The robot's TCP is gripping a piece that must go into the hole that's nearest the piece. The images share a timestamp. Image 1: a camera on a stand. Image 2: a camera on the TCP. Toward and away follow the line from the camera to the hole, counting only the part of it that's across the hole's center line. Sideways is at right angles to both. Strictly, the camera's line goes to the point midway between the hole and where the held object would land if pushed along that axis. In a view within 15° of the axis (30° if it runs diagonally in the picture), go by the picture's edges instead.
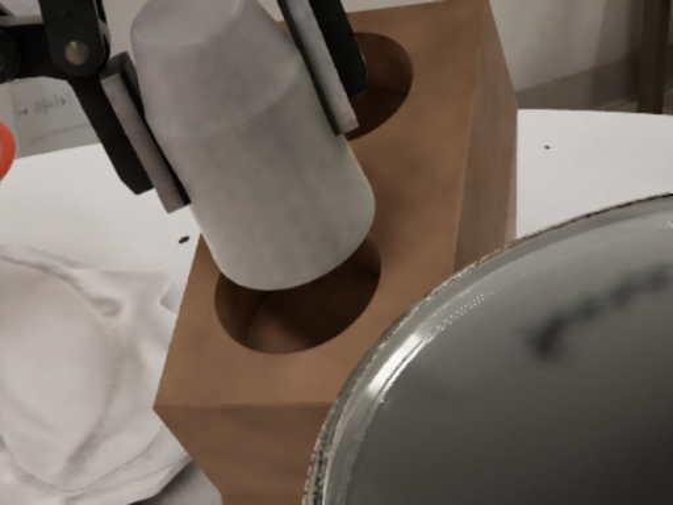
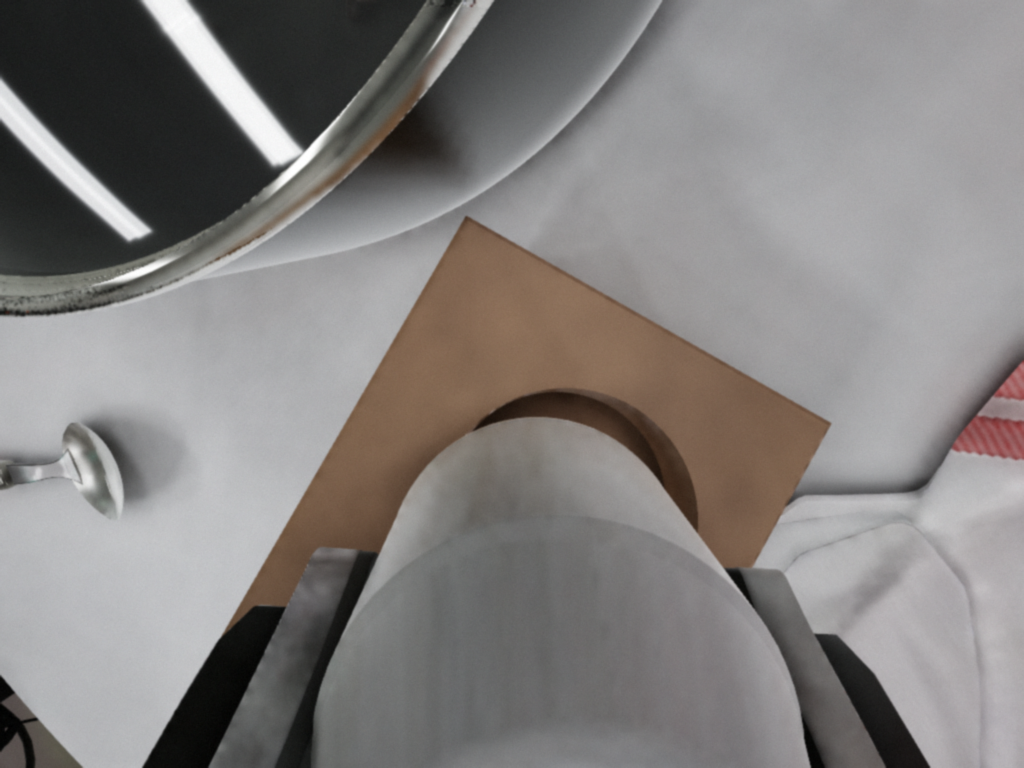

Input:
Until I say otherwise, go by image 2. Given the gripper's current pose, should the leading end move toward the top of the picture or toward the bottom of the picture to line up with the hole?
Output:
up
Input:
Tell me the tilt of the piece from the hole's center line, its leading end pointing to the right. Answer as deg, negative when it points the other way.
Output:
+0.5
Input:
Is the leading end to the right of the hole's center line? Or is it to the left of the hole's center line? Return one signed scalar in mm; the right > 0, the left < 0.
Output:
-6.0
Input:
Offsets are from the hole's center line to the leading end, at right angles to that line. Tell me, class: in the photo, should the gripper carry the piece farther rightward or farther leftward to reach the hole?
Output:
It should carry it farther rightward.
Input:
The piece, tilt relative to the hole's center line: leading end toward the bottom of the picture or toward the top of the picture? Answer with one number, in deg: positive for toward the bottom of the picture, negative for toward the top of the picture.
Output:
-5.2
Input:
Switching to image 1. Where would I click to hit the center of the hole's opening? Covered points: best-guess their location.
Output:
(296, 279)
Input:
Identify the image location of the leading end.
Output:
(293, 224)
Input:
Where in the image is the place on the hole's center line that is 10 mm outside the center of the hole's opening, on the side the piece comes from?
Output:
(284, 257)
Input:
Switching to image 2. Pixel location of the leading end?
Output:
(536, 560)
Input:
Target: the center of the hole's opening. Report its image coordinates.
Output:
(566, 520)
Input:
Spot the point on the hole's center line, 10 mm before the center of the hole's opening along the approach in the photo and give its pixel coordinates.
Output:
(571, 530)
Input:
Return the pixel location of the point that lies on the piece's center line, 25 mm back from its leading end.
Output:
(543, 628)
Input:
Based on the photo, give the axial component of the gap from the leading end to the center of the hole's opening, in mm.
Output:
15.6 mm
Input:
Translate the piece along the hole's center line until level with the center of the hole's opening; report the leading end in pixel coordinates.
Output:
(532, 541)
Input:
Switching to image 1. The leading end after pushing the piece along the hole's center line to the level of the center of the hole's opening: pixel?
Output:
(312, 260)
